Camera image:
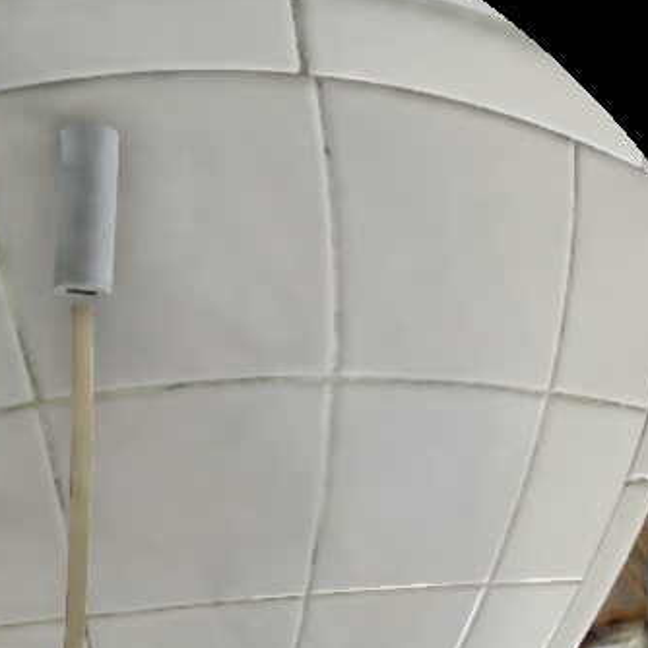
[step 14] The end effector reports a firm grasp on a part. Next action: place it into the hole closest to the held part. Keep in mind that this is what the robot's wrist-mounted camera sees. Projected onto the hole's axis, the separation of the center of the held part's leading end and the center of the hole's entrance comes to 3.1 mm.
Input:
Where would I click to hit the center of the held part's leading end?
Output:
[81, 306]

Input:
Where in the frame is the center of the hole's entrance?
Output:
[81, 292]

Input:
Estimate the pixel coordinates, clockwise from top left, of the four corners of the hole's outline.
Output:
[66, 288], [98, 292], [96, 295], [65, 292]

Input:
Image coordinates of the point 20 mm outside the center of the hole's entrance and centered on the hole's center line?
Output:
[76, 363]

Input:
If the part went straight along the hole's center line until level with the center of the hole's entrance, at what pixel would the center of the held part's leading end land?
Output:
[82, 295]

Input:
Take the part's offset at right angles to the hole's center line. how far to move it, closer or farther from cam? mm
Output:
closer, 3.6 mm

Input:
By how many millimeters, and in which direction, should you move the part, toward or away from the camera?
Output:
3.6 mm toward the camera

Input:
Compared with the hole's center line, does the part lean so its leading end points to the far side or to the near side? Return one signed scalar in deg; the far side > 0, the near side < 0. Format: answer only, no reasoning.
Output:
2

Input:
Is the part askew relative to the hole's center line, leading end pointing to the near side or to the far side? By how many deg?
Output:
2 deg to the far side

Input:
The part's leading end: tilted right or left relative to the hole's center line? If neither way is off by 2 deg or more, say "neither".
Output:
left

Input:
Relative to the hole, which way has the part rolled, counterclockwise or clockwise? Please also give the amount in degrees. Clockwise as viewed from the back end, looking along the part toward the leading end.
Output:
Can't tell exactly from this view: somewhere between 31 deg clockwise and 12 deg counterclockwise. I'd look again from closer, or from another side.
